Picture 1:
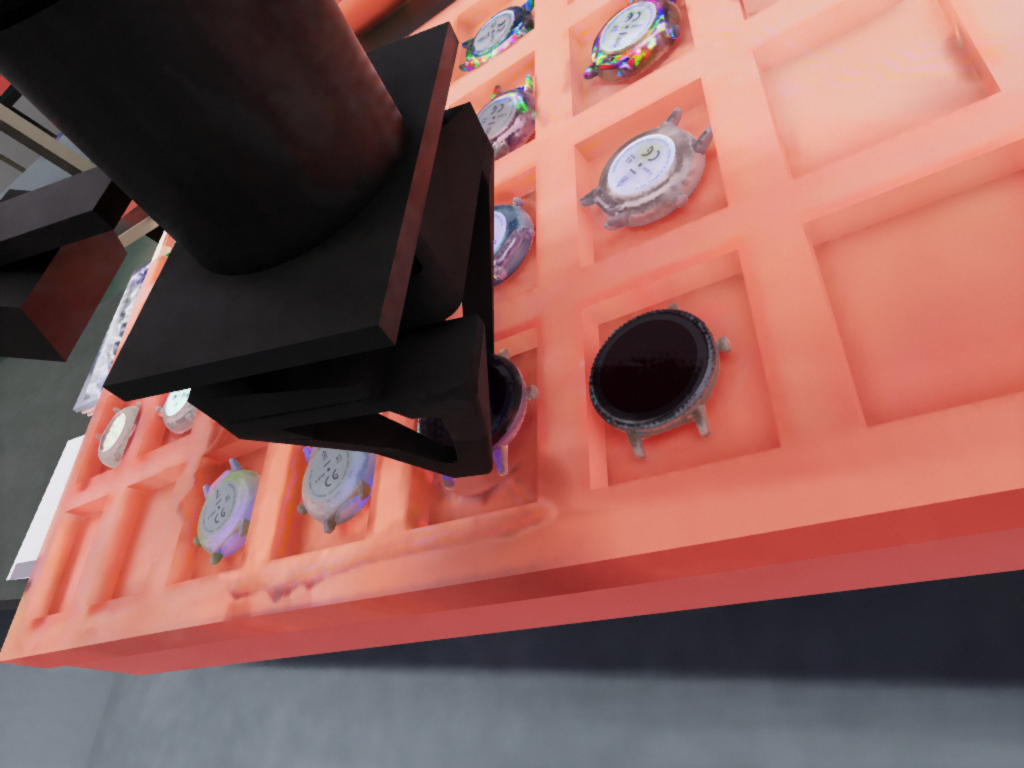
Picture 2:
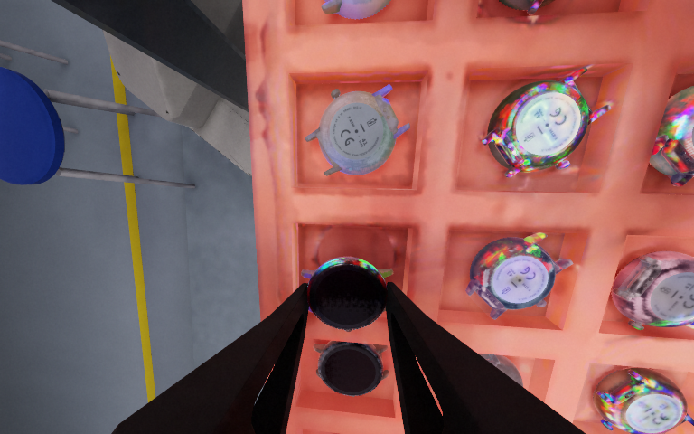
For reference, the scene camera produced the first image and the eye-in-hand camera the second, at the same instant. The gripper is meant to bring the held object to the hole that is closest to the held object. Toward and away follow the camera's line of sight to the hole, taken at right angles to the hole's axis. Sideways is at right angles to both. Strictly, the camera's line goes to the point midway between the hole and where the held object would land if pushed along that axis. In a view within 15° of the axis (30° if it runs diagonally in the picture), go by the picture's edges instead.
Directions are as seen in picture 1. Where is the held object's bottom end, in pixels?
x=482, y=419
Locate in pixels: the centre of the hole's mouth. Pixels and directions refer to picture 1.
x=472, y=427
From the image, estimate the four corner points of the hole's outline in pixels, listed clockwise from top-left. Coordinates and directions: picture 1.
x=422, y=369, x=538, y=324, x=538, y=502, x=405, y=533
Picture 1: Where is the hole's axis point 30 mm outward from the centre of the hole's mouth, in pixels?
x=416, y=391
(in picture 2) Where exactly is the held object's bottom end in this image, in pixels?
x=347, y=286
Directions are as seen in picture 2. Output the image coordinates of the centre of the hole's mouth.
x=348, y=272
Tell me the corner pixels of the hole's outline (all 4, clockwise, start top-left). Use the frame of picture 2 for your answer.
x=290, y=222, x=413, y=227, x=405, y=320, x=293, y=310
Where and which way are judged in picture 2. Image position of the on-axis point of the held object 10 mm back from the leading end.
x=346, y=297
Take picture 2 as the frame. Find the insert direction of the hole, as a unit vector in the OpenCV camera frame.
[0.09, -0.18, 0.98]
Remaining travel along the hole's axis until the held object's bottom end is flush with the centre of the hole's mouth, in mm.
3.2 mm
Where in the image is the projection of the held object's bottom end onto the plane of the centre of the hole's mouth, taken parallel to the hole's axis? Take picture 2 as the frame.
x=347, y=283
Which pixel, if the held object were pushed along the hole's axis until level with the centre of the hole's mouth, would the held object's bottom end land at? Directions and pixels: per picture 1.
x=488, y=423
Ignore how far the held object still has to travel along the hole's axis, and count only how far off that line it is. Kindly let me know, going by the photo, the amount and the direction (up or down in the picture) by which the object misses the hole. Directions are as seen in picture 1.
Up, 4.1 mm
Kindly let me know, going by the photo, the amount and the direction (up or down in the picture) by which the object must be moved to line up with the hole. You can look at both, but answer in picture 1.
Down, 4.1 mm
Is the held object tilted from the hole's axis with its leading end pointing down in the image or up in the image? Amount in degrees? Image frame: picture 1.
5 degrees down
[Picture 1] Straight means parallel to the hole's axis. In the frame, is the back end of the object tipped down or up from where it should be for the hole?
up
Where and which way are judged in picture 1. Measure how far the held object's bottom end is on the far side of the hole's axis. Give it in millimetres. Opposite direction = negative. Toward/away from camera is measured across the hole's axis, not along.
-5.6
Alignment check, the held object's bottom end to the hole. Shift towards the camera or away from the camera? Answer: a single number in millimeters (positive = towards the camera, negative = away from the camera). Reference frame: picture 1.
-5.6
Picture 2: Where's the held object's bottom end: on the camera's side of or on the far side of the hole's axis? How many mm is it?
7.0 mm to the far side
